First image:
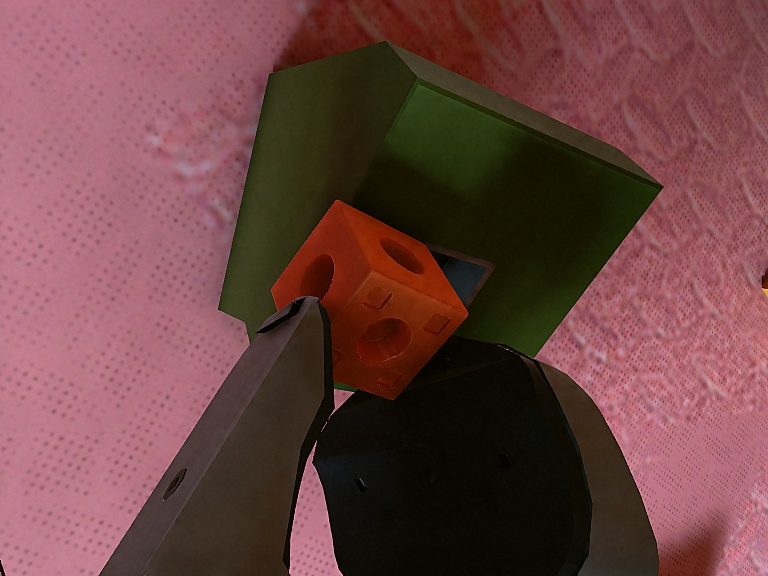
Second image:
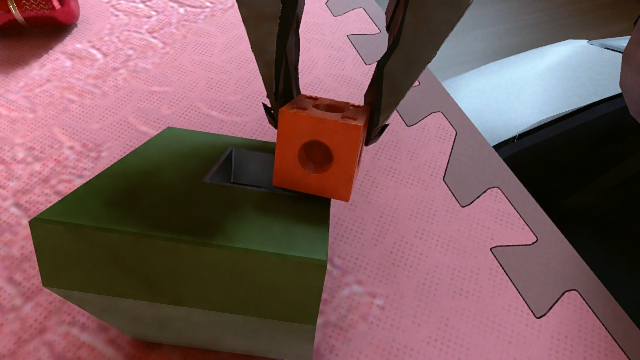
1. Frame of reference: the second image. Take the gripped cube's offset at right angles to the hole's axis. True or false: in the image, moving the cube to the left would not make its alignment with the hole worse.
True
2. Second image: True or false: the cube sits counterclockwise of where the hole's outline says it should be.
False.
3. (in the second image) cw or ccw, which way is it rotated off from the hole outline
cw
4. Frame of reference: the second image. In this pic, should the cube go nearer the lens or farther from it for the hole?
Farther
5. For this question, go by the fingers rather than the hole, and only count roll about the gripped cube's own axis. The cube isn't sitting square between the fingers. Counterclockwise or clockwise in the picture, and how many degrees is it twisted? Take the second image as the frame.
Clockwise, 10°
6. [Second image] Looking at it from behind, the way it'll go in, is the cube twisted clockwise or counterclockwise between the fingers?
clockwise
